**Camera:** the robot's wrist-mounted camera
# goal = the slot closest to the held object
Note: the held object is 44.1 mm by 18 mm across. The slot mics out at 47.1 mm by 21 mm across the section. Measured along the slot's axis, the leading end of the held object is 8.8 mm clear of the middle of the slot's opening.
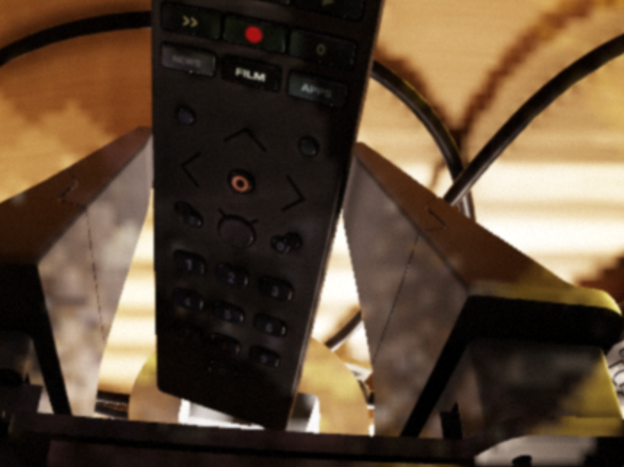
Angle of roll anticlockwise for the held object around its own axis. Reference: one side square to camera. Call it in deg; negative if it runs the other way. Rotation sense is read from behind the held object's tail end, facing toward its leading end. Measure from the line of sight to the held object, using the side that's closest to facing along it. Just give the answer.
-15.2

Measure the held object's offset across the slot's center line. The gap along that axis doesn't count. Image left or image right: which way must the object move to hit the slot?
Image right

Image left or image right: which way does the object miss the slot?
Image left

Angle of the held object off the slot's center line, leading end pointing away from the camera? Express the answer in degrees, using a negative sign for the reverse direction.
-0.2

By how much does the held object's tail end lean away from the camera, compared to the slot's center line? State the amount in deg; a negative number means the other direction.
0.2

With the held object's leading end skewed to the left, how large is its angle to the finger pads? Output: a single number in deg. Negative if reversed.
0.5

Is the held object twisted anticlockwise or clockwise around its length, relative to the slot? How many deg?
clockwise, 12.5°

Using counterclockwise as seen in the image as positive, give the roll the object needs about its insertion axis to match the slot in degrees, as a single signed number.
12.5

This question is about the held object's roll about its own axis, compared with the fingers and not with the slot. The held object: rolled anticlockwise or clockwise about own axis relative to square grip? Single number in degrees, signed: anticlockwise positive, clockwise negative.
-17.9

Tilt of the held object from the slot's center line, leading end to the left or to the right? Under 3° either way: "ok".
ok

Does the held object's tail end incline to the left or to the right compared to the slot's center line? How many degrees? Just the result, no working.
left, 1.2°

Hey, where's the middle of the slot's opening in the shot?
[251, 409]

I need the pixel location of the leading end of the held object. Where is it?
[227, 393]

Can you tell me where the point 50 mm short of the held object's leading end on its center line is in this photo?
[239, 288]

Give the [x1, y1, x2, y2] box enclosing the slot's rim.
[177, 374, 321, 447]

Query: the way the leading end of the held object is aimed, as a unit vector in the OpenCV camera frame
[-0.05, 0.64, 0.77]

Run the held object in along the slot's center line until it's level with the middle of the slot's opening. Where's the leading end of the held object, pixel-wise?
[225, 408]

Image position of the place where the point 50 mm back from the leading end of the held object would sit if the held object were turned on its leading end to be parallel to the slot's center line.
[243, 289]
